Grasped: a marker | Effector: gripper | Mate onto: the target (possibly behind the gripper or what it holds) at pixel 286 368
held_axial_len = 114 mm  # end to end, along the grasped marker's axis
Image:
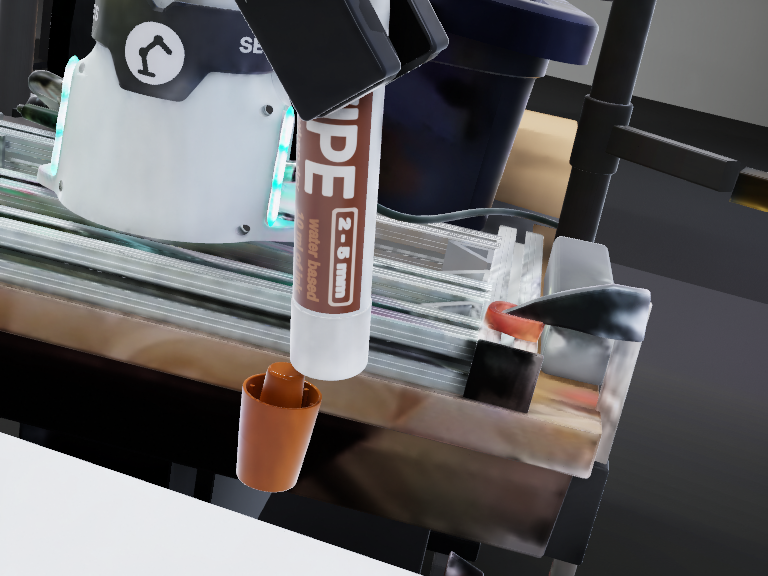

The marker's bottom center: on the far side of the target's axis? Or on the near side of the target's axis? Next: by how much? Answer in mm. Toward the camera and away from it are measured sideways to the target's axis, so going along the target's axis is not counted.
0.4 mm to the near side

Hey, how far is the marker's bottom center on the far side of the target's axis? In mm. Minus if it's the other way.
-0.4

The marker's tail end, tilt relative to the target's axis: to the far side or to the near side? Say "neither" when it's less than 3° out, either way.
Near side

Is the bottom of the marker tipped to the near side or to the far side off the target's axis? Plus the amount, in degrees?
9° to the far side

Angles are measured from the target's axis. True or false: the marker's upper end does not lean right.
true

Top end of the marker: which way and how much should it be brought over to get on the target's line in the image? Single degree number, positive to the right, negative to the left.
7°
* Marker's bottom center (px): (328,359)
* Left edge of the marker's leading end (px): (290,356)
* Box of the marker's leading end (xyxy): [289, 339, 367, 381]
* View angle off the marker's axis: 58°
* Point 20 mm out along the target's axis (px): (301,288)
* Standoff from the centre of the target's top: 4.4 mm
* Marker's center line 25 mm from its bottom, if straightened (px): (349,258)
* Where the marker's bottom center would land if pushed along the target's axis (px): (325,376)
